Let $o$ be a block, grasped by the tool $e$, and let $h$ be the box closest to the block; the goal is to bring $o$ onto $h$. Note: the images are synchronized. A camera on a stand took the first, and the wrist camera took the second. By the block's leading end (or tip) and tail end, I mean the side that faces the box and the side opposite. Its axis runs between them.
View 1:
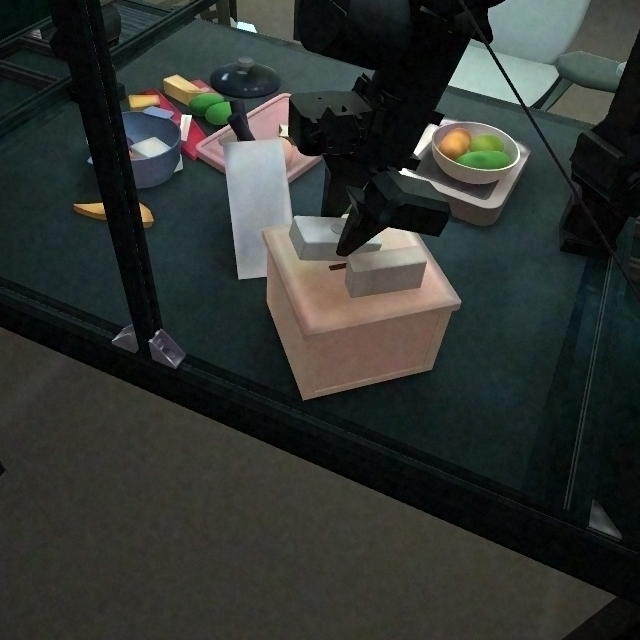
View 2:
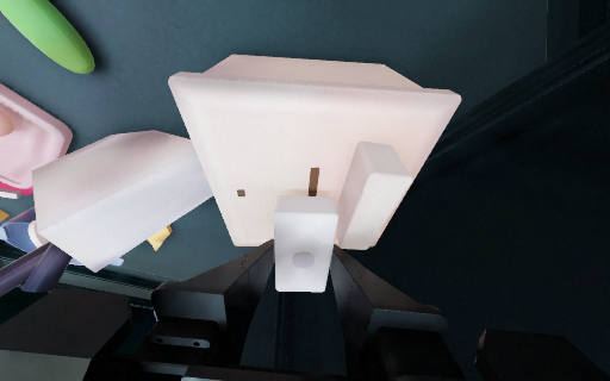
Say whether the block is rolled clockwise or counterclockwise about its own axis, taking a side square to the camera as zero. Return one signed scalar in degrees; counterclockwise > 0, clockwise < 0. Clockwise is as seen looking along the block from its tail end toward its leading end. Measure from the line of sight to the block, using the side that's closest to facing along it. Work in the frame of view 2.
-4

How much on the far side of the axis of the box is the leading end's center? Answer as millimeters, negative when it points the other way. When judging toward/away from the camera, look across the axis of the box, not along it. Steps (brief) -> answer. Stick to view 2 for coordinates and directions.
View 2: leading end at (302, 237), box at (310, 195)
View 1: leading end at (331, 248), box at (357, 262)
Let g be the gap along the axis, d the offset away from view 2's camera, and s the offset to the right in view 2
s ≈ -7.9 mm
In view 2 it looks 32.8 mm out along the axis: 0.71 g + 0.7 d + 0.03 s = 32.8
In view 1 it looks 10.1 mm out along the axis: 0.74 g - 0.36 d - 0.57 s = 10.1
Solving: g = 20.4 mm, d = 26.5 mm
Answer: 26.5

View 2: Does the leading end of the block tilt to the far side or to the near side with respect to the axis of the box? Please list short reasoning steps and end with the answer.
If it were straight, the block would be seen about 57° from end-on
It's seen about 44° from end-on
Its tail end leans 57 - 44 = 13° to the near side, so its leading end points to the far side
Answer: far side
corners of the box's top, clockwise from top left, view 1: (260, 226), (400, 204), (464, 302), (304, 336)
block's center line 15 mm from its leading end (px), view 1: (336, 235)
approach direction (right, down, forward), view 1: [-0.07, 0.67, 0.74]
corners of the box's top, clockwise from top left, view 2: (164, 75), (467, 92), (374, 247), (232, 246)
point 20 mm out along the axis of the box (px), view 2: (312, 215)
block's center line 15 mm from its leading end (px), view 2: (303, 251)
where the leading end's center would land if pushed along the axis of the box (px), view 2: (302, 216)
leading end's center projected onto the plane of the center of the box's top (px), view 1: (329, 264)

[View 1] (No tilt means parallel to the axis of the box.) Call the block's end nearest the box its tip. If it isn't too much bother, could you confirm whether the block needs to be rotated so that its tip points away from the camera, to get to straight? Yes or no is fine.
Yes

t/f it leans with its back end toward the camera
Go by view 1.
false
